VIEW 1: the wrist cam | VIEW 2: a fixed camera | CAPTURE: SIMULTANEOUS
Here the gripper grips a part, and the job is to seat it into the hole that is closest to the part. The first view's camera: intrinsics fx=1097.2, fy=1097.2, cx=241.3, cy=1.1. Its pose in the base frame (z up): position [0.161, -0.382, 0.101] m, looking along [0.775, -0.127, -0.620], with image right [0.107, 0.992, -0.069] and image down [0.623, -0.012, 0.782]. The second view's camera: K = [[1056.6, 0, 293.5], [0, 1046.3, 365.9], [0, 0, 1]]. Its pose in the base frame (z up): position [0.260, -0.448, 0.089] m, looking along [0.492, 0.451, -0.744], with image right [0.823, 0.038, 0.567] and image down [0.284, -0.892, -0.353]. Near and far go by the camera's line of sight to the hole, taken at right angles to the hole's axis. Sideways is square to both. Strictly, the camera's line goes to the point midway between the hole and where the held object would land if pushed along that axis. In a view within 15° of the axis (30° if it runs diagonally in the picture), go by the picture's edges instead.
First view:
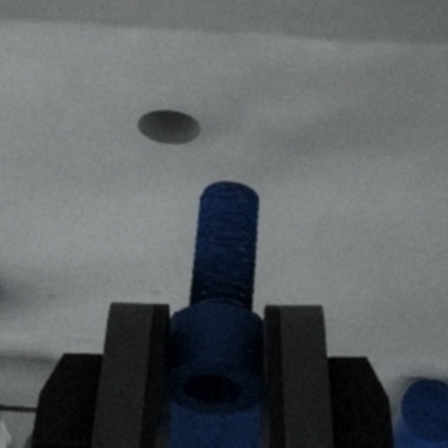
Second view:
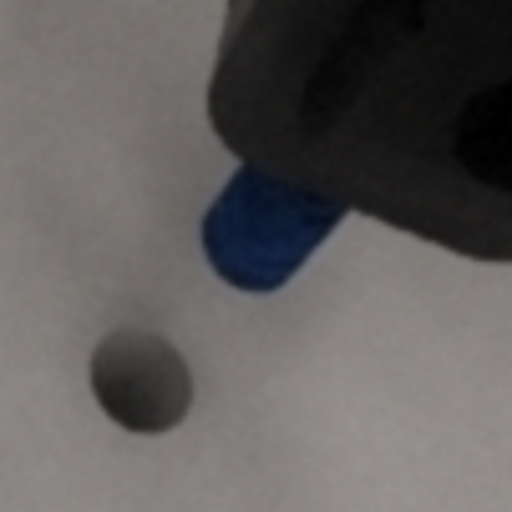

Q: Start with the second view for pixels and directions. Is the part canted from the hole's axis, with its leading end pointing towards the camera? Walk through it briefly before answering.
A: If it were straight, the part would be seen about 44° from end-on
It's seen about 40° from end-on
Its rear end leans 44 - 40 = 4° towards the camera, so its leading end points away from the camera
Answer: No

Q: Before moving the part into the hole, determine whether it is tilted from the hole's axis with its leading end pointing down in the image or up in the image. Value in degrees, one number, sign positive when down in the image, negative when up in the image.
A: 8

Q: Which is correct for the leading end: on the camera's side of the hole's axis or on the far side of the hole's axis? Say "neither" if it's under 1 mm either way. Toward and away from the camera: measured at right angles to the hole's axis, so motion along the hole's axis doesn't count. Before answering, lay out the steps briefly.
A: The second view: leading end at (246, 249), hole at (143, 379)
The first view: leading end at (229, 196), hole at (169, 128)
Let g be the gap along the axis, d the offset away from the second view's camera, and s the offset downward in the second view
s ≈ -3.1 mm
In the second view it looks 12.4 mm out along the axis: 0.57 g + 0.82 d + 0.03 s = 12.4
In the first view it looks 8.3 mm out along the axis: 0.85 g + 0.23 d + 0.47 s = 8.3
Solving: g = 9.1 mm, d = 8.9 mm
Answer: Far side
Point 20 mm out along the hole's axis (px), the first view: (152, 259)
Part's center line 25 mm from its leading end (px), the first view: (215, 361)
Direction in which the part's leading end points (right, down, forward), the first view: [0.06, -0.67, 0.74]
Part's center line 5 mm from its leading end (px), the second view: (272, 215)
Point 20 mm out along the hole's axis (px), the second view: (286, 273)
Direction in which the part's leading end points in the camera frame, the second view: [-0.42, 0.42, 0.80]
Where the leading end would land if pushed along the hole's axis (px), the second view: (189, 295)
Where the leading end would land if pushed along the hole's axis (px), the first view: (234, 140)

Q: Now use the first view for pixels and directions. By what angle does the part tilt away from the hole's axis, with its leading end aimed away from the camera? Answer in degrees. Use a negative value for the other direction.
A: 10

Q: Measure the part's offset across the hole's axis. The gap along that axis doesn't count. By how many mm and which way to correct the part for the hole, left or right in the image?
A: 9.4 mm left

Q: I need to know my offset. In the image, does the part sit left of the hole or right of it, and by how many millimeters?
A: Right of it, 9.4 mm
